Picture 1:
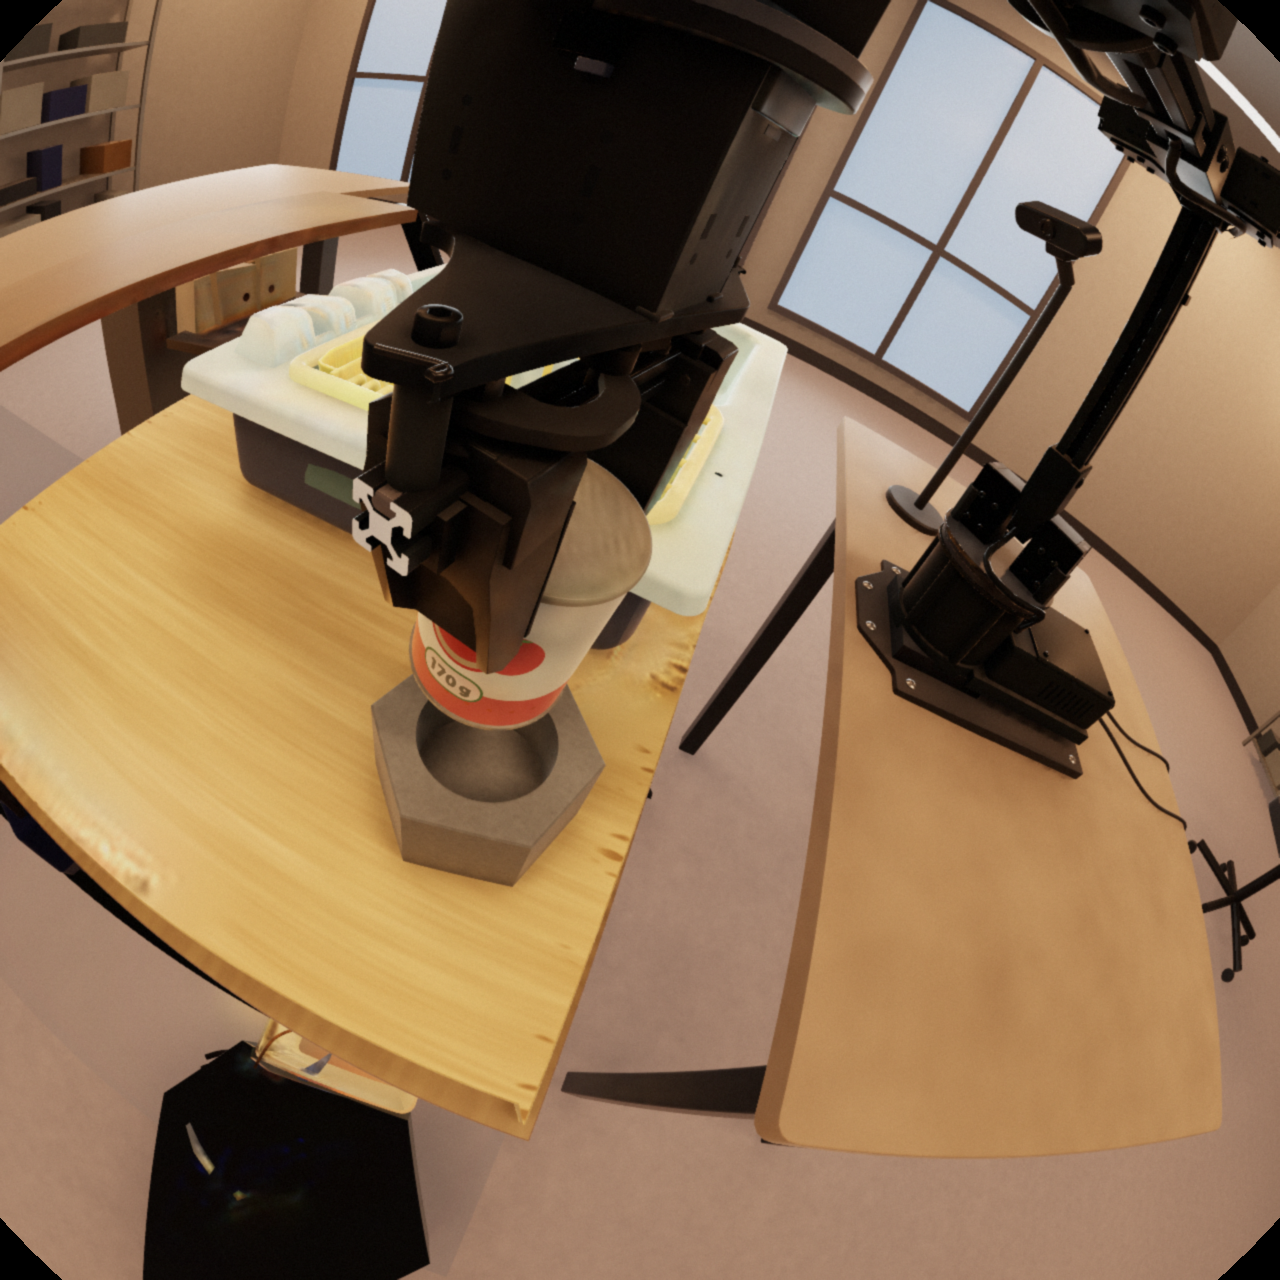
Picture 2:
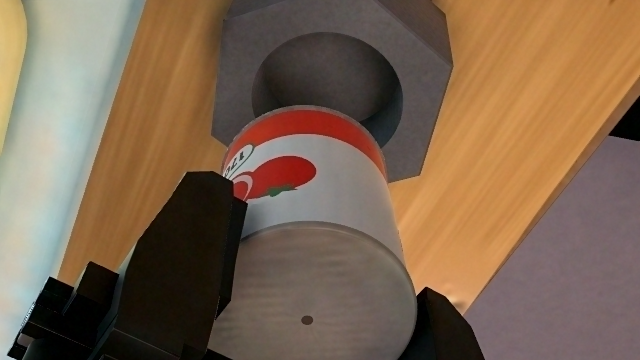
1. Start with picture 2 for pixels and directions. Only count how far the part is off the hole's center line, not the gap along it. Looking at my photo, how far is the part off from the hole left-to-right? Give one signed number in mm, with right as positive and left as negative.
-3.0 mm
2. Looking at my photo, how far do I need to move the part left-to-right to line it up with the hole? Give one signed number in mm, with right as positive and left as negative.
+3.0 mm
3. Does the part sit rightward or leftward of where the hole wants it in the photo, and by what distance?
Leftward, 3.0 mm
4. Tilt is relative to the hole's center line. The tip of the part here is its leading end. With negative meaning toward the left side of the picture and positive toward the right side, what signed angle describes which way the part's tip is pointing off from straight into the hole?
-5.5°
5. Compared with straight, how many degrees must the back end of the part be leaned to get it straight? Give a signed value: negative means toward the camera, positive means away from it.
+5.9°
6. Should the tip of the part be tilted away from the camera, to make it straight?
No
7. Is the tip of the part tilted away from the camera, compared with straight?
Yes
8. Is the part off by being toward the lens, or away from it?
Away from the lens, 4.8 mm.
